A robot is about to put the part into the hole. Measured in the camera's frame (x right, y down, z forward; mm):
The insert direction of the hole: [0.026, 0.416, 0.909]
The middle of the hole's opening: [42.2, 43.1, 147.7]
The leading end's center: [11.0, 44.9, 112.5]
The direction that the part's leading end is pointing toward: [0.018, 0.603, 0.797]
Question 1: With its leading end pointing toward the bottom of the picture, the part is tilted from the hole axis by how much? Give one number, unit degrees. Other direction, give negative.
13
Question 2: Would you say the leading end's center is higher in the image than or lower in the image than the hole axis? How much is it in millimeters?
16.3 mm lower
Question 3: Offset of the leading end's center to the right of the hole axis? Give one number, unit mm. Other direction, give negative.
-30.4
